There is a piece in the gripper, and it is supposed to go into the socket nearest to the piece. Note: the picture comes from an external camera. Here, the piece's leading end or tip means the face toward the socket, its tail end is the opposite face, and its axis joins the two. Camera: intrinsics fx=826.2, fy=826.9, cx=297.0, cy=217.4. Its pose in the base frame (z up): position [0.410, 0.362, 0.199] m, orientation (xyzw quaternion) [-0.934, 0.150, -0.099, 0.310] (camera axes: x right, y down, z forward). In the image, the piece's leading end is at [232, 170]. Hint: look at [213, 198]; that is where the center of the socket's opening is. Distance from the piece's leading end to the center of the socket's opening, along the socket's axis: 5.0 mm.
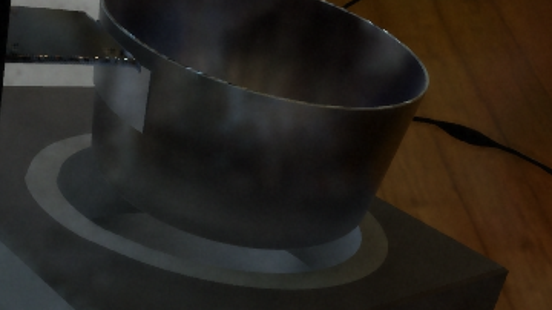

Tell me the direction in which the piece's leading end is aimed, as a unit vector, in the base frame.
[-0.29, -0.27, -0.92]
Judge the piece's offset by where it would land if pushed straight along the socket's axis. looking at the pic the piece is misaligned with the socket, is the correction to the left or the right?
to the left
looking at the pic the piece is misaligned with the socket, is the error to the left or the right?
to the right
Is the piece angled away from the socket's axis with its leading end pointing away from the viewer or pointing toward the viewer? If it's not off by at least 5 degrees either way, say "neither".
Away
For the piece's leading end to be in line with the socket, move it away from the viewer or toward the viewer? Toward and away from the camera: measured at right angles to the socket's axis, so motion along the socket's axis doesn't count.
Toward
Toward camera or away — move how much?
3 mm toward the camera.
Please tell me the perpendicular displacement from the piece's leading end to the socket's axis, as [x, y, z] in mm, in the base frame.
[-2.9, -1.3, 1.7]
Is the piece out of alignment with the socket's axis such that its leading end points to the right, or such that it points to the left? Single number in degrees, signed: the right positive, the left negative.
-1
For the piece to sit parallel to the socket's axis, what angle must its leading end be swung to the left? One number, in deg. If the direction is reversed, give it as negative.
-1
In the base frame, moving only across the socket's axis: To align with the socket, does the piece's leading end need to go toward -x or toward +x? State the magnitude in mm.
3 mm -x
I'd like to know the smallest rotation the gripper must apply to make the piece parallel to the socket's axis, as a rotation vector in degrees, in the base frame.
[-8, 3, 2]
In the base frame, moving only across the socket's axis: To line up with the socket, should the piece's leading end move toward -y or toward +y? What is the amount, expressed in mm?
1 mm -y
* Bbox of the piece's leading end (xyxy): [89, 105, 366, 253]
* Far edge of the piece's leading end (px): [245, 114]
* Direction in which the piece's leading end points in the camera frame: [-0.26, 0.83, 0.50]
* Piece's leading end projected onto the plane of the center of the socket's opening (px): [226, 195]
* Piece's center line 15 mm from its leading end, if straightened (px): [251, 92]
